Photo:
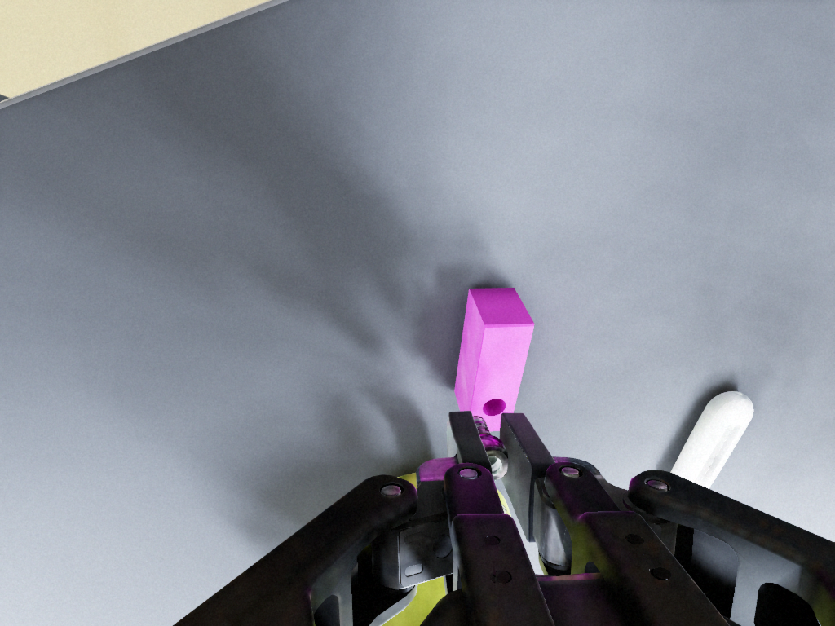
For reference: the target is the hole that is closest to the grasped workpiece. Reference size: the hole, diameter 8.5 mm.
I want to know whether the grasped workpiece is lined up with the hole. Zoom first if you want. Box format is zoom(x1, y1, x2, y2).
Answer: zoom(410, 350, 530, 470)
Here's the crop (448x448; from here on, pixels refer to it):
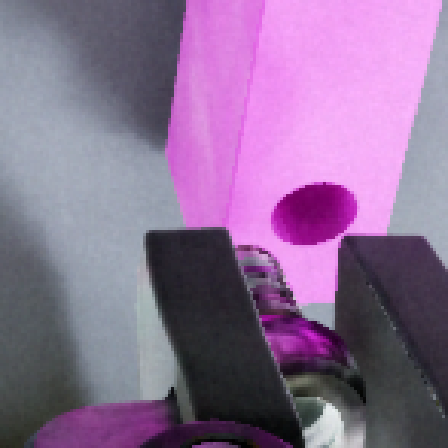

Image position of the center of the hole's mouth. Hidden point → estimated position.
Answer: [314, 214]

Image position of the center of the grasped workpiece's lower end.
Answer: [242, 282]

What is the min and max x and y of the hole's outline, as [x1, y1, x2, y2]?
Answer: [270, 181, 357, 246]

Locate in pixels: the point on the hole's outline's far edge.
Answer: [323, 243]

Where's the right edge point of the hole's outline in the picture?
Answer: [357, 200]

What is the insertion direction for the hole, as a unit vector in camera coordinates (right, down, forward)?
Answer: [-0.14, -0.56, 0.81]

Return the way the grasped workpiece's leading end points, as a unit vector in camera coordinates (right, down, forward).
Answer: [-0.09, -0.30, 0.95]

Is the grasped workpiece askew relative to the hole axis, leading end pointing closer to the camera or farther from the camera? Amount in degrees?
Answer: Farther, 17°

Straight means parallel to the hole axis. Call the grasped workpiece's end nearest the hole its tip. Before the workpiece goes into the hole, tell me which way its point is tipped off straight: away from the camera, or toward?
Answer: Away

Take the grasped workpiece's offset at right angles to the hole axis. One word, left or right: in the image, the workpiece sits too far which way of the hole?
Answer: left

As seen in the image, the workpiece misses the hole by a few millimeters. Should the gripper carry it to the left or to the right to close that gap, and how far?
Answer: To the right, 8 mm

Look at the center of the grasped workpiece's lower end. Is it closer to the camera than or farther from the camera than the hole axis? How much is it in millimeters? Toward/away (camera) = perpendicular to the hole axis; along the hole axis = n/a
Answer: 0 mm
